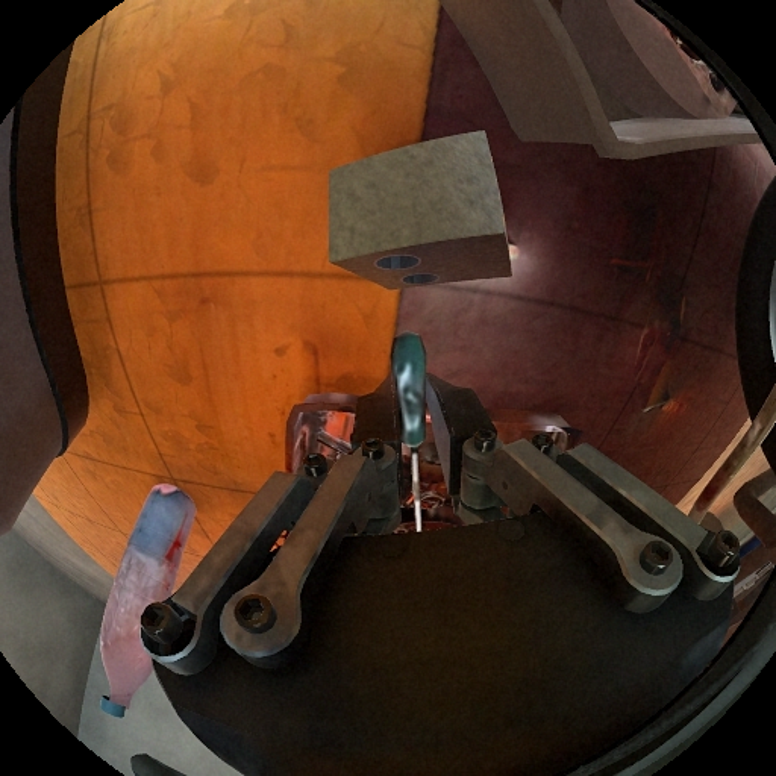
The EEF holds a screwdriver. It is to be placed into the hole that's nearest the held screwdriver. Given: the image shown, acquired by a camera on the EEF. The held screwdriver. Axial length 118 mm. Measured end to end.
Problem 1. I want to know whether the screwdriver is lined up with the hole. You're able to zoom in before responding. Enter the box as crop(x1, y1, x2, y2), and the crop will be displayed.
crop(290, 200, 560, 470)
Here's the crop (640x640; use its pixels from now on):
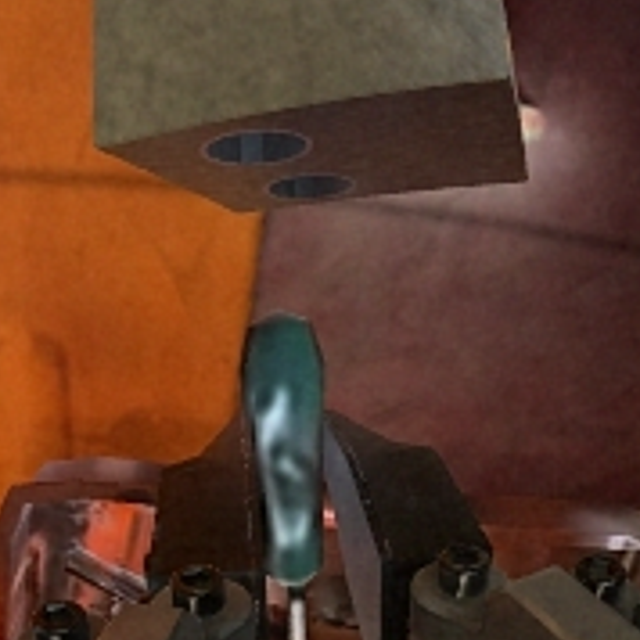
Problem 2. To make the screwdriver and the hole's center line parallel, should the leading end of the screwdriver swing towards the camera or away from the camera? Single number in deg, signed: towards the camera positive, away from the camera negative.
-5
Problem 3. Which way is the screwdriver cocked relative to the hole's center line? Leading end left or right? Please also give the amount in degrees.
Left, 1°
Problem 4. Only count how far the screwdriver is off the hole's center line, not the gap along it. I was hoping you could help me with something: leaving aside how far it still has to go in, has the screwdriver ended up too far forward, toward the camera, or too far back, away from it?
back
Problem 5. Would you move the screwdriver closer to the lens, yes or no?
Yes
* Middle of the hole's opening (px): (256, 148)
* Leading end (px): (278, 308)
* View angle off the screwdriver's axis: 89°
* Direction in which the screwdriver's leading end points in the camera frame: [-0.07, -0.99, -0.15]
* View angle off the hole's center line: 72°
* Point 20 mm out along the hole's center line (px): (263, 262)
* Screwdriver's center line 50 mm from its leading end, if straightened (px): (291, 597)
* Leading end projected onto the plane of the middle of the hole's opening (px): (269, 154)
